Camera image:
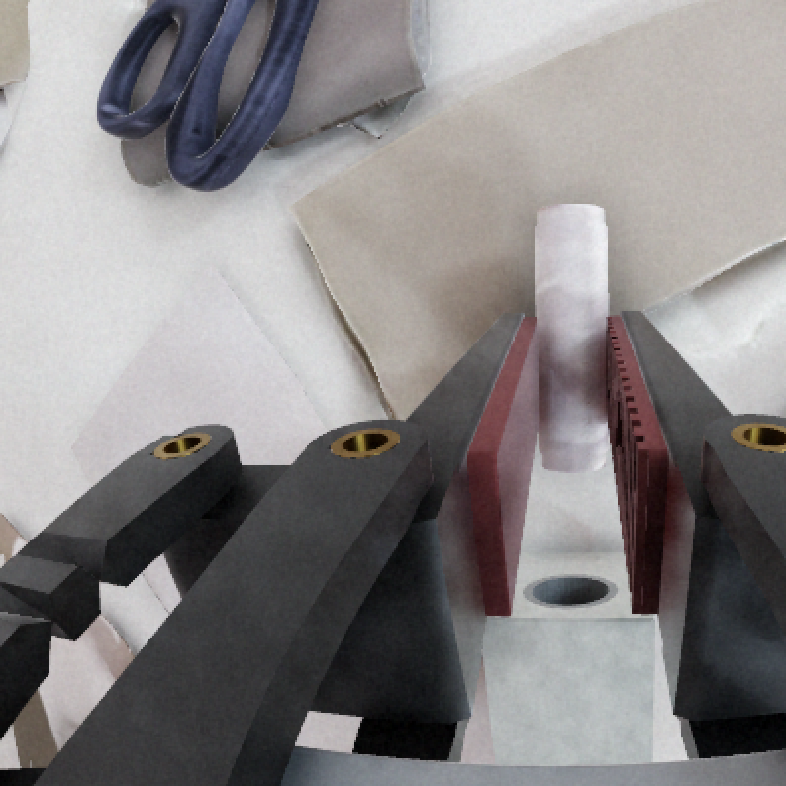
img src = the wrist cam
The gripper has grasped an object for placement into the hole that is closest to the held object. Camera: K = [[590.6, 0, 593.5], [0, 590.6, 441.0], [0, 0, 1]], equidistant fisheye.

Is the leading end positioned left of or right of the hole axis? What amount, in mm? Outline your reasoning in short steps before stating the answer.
Leading end at (574, 465), hole at (570, 590)
Gap along the axis ≈ 26.7 mm
Pushed straight in, it lands at (577, 581)
Its miss has a component of 7.5 px right
Scale that way ≈ 4.51 px/mm
Offset = 7.5 / 4.51 = 1.7 mm
So: Right, 1.7 mm

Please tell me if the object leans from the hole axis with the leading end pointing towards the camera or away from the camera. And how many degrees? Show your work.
Leading end at (574, 465)
50 mm back along its center line: (571, 231)
If it were straight, that would be at (568, 235)
The difference has a component of 4.1 px towards the camera
At about 1.07 px/mm, that's 4.1 / 1.07 = 3.8 mm
Its back end leans asin(3.8 / 50) = 4° that way, so its leading end points away from the camera
So: Away, 4°

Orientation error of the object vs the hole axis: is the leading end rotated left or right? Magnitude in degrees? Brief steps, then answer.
Leading end at (574, 465)
50 mm back along its center line: (571, 231)
If it were straight, that would be at (568, 235)
The difference has a component of 2.4 px right
At about 4.71 px/mm, that's 2.4 / 4.71 = 0.5 mm
Its back end leans asin(0.5 / 50) = 1° that way, so its leading end points left
So: Left, 1°

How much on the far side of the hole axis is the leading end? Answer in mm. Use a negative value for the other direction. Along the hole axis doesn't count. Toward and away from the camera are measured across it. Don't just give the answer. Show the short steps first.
Leading end at (574, 465), hole at (570, 590)
Gap along the axis ≈ 26.7 mm
Pushed straight in, it lands at (577, 581)
Its miss has a component of 8.4 px away from the camera
Scale that way ≈ 1.58 px/mm
Offset = 8.4 / 1.58 = 5.3 mm
So: 5.3
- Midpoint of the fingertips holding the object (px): (572, 367)
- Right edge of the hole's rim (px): (609, 589)
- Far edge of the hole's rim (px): (570, 577)
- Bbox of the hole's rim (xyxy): [531, 577, 609, 605]
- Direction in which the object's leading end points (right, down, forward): [0.01, 0.98, 0.19]
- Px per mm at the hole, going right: 4.6
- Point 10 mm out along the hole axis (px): (568, 546)
